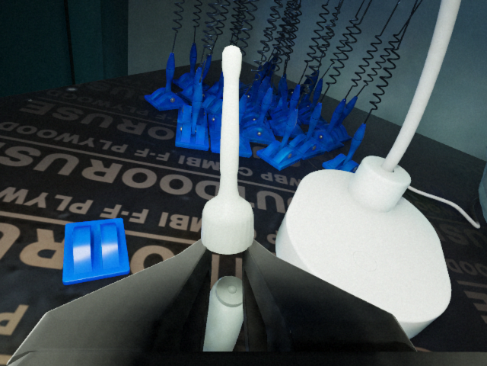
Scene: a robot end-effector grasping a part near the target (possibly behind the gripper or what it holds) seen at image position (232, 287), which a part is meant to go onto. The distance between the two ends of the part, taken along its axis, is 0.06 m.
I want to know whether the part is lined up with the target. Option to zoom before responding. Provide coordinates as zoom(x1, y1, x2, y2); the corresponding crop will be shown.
zoom(120, 150, 290, 320)
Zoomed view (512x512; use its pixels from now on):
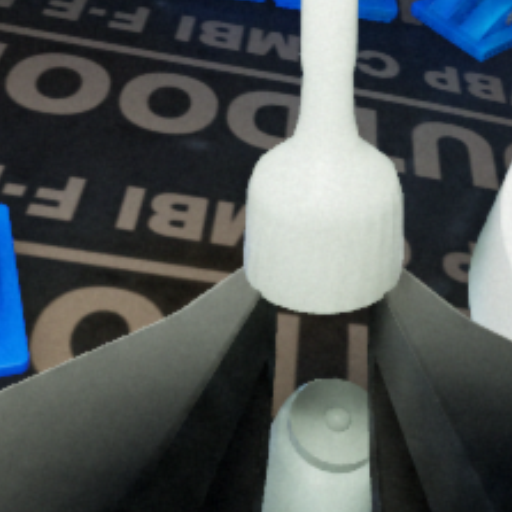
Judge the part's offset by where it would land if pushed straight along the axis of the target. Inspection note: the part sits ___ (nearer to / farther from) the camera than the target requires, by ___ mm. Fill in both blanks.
Nearer to, 4.8 mm
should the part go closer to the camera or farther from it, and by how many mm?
farther from the camera, 4.8 mm
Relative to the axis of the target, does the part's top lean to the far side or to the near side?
Far side
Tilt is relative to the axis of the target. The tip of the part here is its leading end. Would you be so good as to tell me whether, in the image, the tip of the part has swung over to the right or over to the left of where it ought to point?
It has swung 13° over to the right.
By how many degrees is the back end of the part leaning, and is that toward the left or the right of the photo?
13°, toward the left.
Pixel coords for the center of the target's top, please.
[339, 412]
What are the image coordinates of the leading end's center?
[323, 265]
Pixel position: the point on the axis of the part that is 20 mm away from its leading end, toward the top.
[327, 107]
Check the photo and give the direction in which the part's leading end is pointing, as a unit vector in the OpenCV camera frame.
[-0.04, 0.91, 0.41]
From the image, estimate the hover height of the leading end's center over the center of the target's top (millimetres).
31.7 mm
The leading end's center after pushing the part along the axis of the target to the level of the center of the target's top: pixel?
[275, 422]
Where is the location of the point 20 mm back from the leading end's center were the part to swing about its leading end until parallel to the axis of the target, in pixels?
[363, 133]
